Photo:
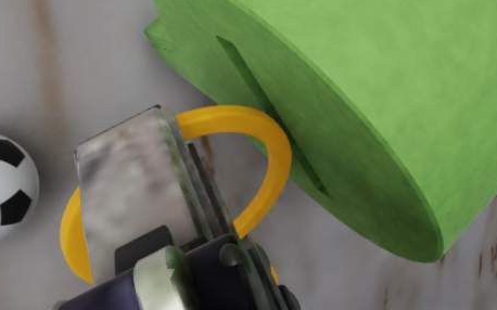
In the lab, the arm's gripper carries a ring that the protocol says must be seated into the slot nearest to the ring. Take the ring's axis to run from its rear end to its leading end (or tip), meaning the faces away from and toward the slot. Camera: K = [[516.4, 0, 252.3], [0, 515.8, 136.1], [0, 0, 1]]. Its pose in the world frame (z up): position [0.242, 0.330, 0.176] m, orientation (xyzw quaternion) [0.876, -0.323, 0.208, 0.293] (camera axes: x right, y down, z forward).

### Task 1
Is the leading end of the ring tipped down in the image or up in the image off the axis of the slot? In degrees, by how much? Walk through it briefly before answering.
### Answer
Leading end at (286, 136)
50 mm back along its center line: (122, 247)
If it were straight, that would be at (143, 278)
The difference has a component of 36.7 px up in the image
At about 4.06 px/mm, that's 36.7 / 4.06 = 9.0 mm
Its rear end leans asin(9.0 / 50) = 10° that way, so its leading end points down in the image
Answer: 10 degrees down

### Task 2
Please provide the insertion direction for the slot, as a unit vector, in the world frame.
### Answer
[1.00, 0.00, 0.00]

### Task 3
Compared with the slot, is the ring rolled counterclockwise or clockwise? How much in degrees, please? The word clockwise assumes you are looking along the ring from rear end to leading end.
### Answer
15 degrees clockwise

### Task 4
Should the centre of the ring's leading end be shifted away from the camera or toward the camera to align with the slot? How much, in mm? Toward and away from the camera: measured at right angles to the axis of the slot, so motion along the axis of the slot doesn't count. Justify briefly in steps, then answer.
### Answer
Leading end at (286, 136), slot at (281, 128)
Gap along the axis ≈ 0.6 mm
Pushed straight in, it lands at (287, 135)
Its miss has a component of 0.5 px away from the camera
Scale that way ≈ 0.87 px/mm
Offset = 0.5 / 0.87 = 0.6 mm
Answer: 0.6 mm toward

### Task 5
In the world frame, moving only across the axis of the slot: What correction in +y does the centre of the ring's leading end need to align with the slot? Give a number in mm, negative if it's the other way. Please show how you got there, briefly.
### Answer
Move down in the image ≈ -2.4 mm, along [0.00, -0.73, 0.69]
Move away from the camera ≈ -0.5 mm, along [0.00, -0.69, -0.73]
y: -2.4 × -0.73 + -0.5 × -0.69 = 2.1 mm
Answer: 2.1

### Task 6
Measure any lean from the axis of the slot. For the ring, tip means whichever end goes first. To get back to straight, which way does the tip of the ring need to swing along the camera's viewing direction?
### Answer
Away from the camera

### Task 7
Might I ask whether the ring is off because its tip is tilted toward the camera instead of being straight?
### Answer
Yes

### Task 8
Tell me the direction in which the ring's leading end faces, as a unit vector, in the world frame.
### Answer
[0.98, -0.08, 0.17]

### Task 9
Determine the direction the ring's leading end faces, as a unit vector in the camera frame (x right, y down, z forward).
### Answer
[0.83, -0.56, 0.10]

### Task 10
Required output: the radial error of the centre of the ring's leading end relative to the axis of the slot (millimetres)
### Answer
2.4

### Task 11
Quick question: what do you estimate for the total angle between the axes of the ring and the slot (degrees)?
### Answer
11
